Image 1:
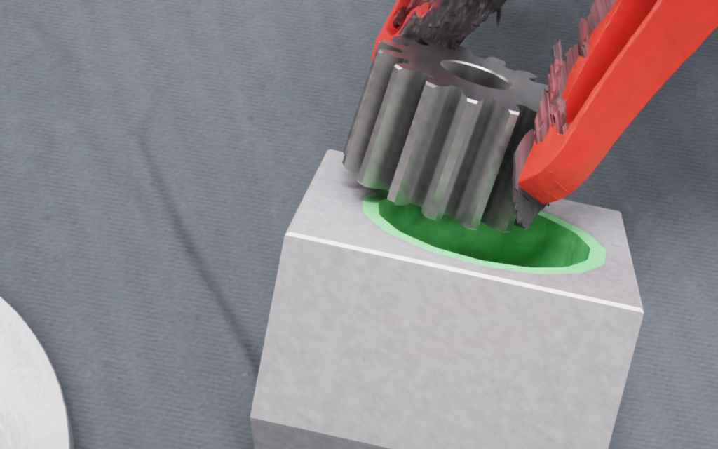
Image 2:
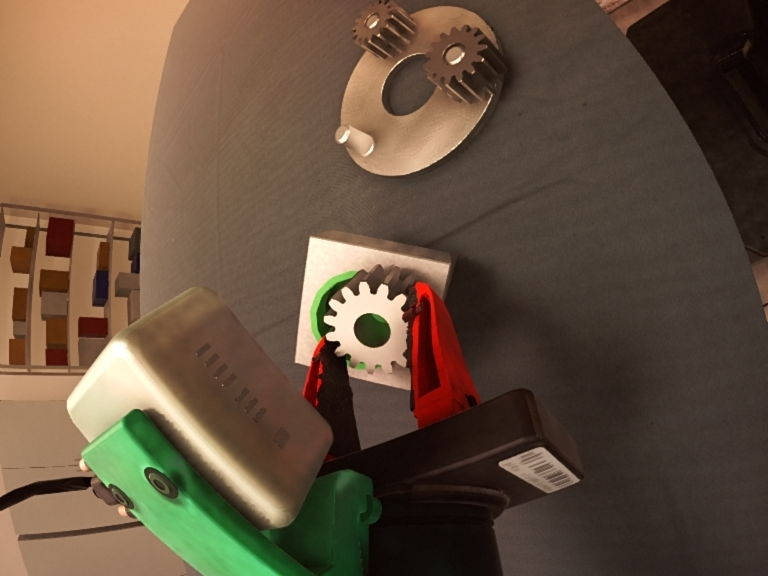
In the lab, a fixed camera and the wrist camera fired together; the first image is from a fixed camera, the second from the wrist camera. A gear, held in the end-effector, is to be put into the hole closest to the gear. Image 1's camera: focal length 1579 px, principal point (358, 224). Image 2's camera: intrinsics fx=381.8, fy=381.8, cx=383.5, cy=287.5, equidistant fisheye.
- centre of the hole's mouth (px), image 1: (483, 227)
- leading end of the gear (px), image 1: (437, 187)
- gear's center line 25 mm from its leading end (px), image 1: (475, 77)
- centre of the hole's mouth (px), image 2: (359, 322)
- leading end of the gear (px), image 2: (385, 307)
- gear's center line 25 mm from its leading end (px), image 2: (372, 330)
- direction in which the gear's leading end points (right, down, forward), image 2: [0.22, -0.32, 0.92]
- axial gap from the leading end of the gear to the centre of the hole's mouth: 3.1 mm
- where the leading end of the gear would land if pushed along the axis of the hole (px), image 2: (386, 306)
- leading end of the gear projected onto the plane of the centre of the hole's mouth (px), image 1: (434, 201)

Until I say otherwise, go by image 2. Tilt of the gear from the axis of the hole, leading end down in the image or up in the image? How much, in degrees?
up, 6°

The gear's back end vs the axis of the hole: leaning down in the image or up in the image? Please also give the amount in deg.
down, 6°

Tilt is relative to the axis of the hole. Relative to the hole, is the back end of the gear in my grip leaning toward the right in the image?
No

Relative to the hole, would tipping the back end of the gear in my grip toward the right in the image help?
Yes

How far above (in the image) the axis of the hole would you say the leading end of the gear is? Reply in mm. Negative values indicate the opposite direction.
8.7

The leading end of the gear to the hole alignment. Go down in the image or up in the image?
down

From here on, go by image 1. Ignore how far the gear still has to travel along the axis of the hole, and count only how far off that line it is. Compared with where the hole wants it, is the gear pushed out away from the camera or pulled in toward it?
Pushed out

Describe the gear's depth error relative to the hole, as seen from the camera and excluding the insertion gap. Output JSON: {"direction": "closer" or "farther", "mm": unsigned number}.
{"direction": "farther", "mm": 11.3}
